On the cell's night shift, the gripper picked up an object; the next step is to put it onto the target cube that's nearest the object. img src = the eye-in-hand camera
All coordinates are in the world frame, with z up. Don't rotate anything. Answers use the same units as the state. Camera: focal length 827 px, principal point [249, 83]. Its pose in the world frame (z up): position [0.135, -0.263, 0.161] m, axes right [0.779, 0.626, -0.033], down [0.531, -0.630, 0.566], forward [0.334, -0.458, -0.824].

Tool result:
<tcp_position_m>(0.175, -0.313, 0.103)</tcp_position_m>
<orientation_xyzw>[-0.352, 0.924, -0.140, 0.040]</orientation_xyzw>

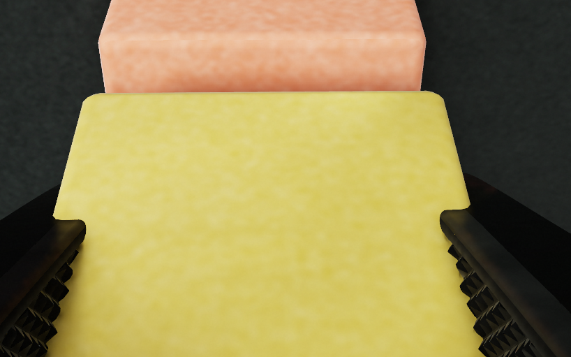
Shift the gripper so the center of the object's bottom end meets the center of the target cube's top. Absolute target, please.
(0.175, -0.313, 0.096)
